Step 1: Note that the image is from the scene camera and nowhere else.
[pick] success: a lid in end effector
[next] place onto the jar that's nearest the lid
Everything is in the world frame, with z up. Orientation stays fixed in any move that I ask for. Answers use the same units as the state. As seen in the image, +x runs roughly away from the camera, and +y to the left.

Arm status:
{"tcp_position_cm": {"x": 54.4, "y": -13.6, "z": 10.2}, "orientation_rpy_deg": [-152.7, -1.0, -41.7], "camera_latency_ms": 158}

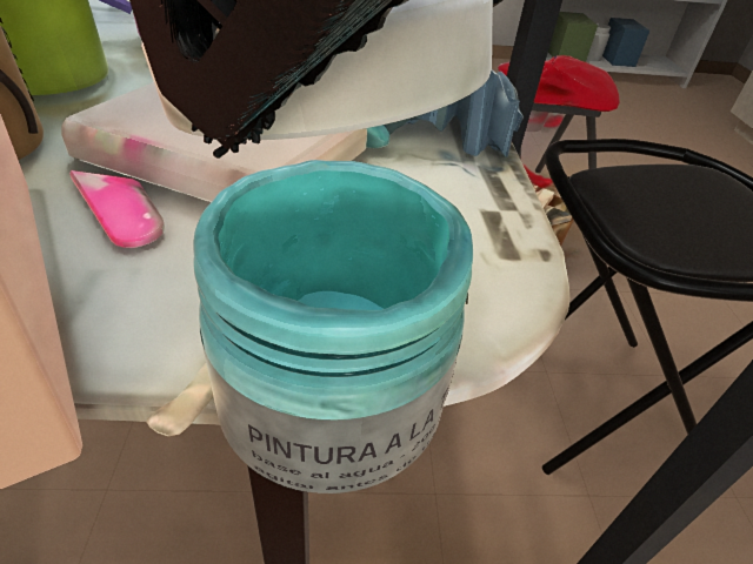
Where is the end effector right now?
{"x": 54.4, "y": -13.6, "z": 10.2}

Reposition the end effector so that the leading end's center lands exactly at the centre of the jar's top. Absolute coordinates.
{"x": 53.4, "y": -13.8, "z": 7.2}

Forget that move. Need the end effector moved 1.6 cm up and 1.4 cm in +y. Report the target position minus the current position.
{"x": 0.0, "y": 1.4, "z": 1.6}

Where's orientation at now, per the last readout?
[-152.7, -1.0, -41.7]
